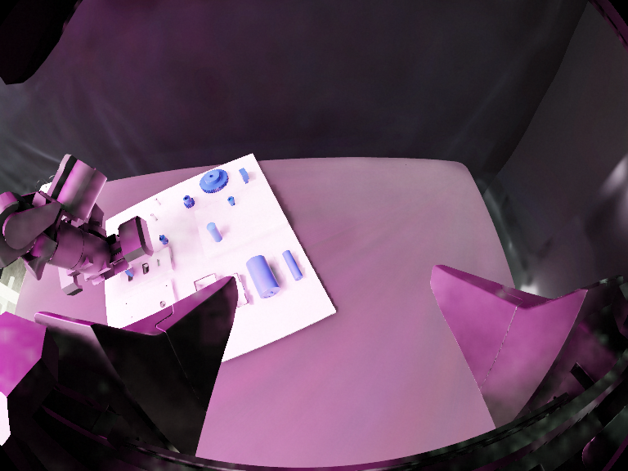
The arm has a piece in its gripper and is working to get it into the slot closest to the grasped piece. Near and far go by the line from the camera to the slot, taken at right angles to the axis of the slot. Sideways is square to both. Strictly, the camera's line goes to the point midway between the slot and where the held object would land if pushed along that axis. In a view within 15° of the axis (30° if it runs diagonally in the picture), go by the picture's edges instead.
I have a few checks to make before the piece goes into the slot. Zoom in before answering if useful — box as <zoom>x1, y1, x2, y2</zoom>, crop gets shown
<zoom>90, 210, 190, 310</zoom>
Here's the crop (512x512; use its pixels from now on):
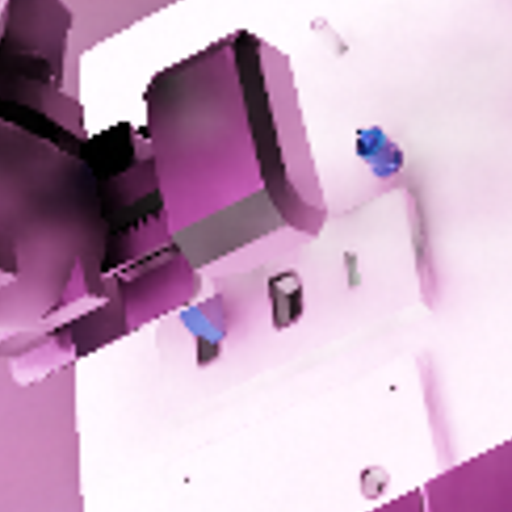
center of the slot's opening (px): [207, 336]

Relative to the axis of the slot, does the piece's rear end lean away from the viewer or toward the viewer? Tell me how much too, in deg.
Can't tell exactly from this view: probably between 6 degrees toward and 21 degrees away. A closer look or another angle would help.
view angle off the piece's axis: 47 degrees
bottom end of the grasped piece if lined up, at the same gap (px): [205, 335]
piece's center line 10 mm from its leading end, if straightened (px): [202, 307]
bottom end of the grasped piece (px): [217, 319]
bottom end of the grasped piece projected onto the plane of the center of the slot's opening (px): [219, 320]

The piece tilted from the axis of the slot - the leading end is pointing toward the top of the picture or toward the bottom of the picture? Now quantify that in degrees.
Unclear from this view: probably between 3 degrees up and 24 degrees down. A closer look or another angle would help.
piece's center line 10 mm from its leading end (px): [201, 306]

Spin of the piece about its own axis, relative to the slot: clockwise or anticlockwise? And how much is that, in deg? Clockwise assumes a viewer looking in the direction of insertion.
Unclear from this view: somewhere between 7 degrees clockwise and 22 degrees anticlockwise. A closer look or another angle would help.
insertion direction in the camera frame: [0.03, 0.52, 0.85]
